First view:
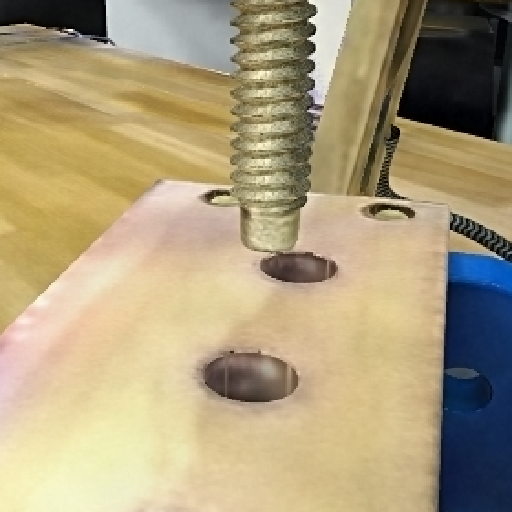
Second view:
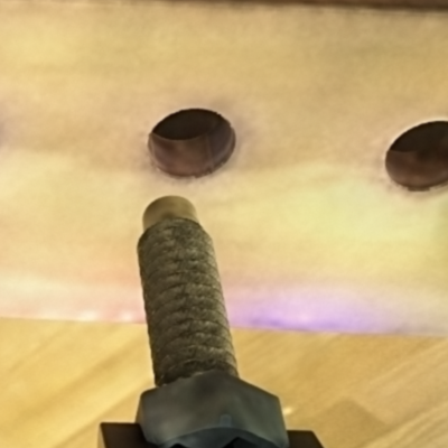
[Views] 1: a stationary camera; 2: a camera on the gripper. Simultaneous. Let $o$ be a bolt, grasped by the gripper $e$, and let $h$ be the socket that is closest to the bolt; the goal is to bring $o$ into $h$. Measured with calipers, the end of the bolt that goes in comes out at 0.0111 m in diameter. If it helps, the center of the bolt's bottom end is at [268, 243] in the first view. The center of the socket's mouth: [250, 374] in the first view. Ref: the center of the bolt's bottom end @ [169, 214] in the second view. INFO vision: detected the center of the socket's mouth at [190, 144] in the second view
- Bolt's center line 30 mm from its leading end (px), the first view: [272, 39]
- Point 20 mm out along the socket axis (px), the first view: [253, 254]
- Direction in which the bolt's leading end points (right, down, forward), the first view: [0.06, 0.93, 0.37]
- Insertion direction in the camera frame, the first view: [0.05, 0.93, 0.37]
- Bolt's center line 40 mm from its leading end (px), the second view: [200, 409]
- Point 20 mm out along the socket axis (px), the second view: [204, 222]
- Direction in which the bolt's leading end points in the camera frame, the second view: [0.03, -0.72, 0.69]
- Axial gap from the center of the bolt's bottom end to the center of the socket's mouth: 19.5 mm
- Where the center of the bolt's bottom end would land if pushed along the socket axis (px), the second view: [157, 138]
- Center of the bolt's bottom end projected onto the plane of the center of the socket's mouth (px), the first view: [265, 357]

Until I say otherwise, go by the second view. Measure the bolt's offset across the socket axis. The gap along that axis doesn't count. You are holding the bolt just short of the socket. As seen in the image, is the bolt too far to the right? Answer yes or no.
No

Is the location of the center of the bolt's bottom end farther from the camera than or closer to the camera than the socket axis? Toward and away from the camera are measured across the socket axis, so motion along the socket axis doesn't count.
Closer

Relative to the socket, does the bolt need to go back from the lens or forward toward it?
Back from the lens, 2.7 mm.

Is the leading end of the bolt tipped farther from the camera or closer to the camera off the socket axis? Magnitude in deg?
Closer, 1°

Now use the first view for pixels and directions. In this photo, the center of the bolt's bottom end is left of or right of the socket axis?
Right

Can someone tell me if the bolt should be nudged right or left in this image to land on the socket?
It should be nudged left.
